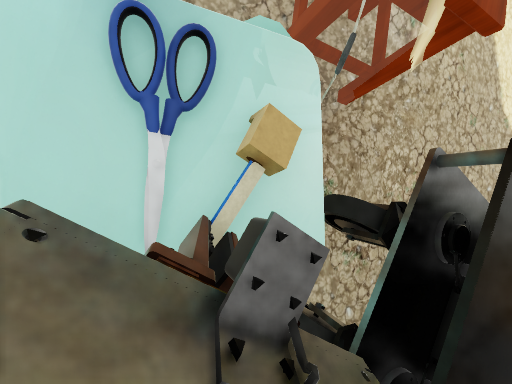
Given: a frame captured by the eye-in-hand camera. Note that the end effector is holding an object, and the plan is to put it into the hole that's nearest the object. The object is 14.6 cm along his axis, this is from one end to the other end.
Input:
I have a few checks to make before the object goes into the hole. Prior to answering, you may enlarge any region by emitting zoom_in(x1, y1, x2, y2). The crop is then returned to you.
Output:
zoom_in(210, 130, 310, 230)
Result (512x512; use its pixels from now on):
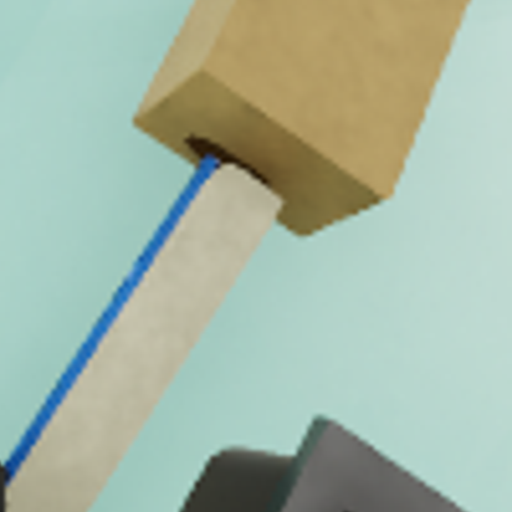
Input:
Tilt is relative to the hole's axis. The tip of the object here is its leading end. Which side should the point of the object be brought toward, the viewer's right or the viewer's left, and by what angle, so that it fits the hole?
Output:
The viewer's left, 8°
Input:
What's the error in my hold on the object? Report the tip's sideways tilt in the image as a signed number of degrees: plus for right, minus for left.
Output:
8°
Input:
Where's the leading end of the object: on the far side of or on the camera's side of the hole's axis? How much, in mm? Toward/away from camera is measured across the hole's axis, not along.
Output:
Camera's side, 2 mm
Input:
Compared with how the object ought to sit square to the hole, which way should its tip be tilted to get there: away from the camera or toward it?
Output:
Away from the camera
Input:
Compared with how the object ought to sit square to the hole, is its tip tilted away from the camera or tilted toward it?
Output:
Toward it
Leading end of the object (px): [247, 176]
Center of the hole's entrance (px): [229, 166]
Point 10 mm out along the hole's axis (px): [202, 224]
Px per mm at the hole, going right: 7.1
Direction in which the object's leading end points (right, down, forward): [0.53, -0.84, 0.12]
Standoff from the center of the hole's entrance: 1 mm
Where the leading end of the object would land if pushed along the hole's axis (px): [251, 168]
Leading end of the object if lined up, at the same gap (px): [226, 173]
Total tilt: 18°
